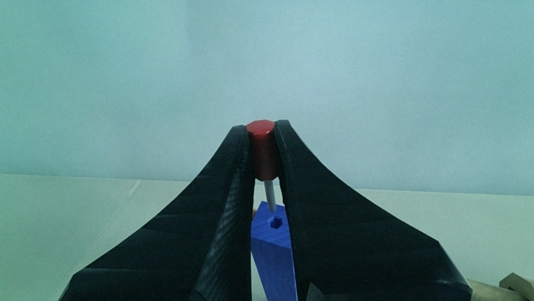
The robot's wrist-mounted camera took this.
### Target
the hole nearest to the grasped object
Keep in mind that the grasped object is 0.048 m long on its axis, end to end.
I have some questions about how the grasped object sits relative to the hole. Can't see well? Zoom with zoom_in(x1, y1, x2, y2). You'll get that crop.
zoom_in(220, 150, 320, 250)
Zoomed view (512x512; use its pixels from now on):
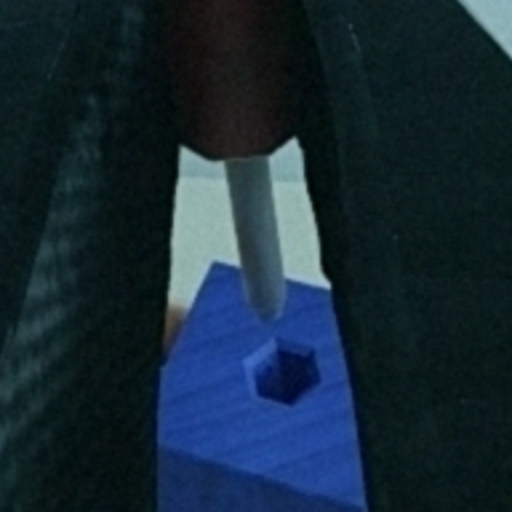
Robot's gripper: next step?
Tilt the grasped object's tail end 9 deg towards the camera, pivoting on its leading end. Shift the grasped object 3.5 mm towards the camera. Then push it straight in.
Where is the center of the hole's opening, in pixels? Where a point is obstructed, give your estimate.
(282, 371)
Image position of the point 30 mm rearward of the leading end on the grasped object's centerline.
(232, 64)
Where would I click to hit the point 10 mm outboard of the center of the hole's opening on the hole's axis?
(272, 312)
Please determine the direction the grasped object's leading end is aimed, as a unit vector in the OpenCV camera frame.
[0.12, 0.86, 0.50]
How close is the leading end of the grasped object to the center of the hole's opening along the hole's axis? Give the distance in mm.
4.8 mm
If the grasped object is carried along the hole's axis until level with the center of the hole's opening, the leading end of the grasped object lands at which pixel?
(273, 342)
